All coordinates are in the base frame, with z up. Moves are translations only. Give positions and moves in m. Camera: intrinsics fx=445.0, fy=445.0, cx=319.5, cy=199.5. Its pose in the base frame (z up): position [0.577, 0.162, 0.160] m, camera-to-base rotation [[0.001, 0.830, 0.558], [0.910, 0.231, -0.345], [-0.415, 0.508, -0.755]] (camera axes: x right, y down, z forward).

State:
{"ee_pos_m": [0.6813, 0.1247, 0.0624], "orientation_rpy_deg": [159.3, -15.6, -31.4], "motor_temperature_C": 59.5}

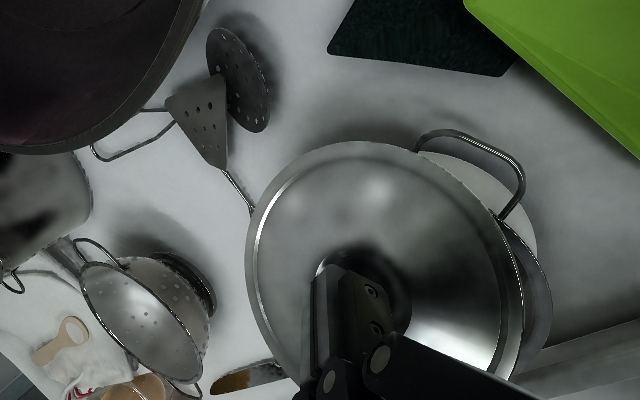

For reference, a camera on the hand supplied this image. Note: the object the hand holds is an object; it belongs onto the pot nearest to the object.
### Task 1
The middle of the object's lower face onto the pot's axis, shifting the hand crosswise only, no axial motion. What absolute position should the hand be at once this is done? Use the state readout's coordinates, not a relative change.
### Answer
[0.6953, 0.1350, 0.0624]
